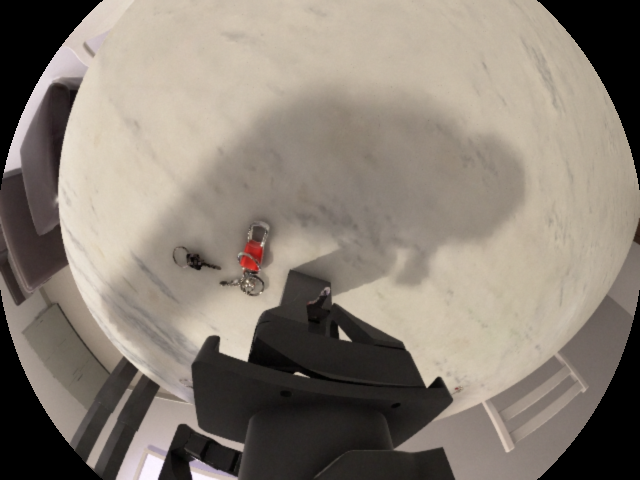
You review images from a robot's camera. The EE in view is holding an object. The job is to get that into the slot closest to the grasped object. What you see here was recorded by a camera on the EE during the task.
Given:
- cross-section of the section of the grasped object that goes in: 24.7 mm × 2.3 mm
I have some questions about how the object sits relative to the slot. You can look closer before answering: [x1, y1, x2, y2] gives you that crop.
[270, 240, 370, 340]
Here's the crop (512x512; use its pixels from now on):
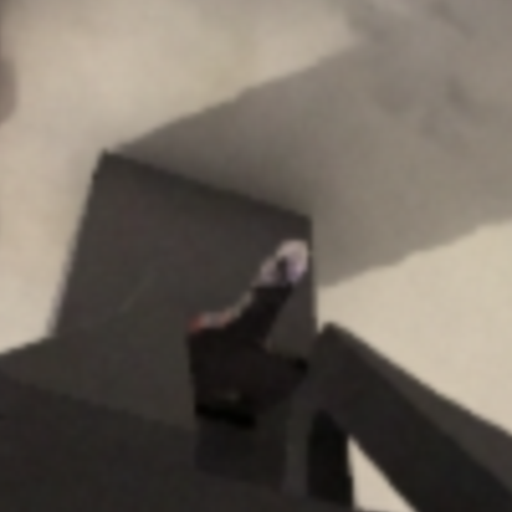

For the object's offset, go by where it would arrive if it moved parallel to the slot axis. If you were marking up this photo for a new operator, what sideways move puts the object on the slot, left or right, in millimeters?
Left, 2.7 mm

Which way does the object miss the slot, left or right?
right

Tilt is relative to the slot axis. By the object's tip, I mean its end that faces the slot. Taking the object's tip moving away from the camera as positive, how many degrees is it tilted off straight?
21°

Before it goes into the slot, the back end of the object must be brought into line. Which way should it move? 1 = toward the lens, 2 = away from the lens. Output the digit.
2

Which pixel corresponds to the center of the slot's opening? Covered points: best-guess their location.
(180, 402)

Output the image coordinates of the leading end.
(201, 398)

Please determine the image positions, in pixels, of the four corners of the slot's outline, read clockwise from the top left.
(104, 371), (257, 416), (256, 431), (101, 386)

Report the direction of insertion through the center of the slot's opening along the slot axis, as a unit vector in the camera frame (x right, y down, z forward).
[-0.35, 0.87, 0.35]

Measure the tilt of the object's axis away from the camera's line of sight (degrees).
30°

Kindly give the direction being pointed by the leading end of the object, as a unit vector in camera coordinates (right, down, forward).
[-0.31, 0.69, 0.66]

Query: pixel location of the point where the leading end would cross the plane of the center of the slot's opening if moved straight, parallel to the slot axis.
(196, 408)

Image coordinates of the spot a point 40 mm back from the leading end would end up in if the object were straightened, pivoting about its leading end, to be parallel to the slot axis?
(293, 200)
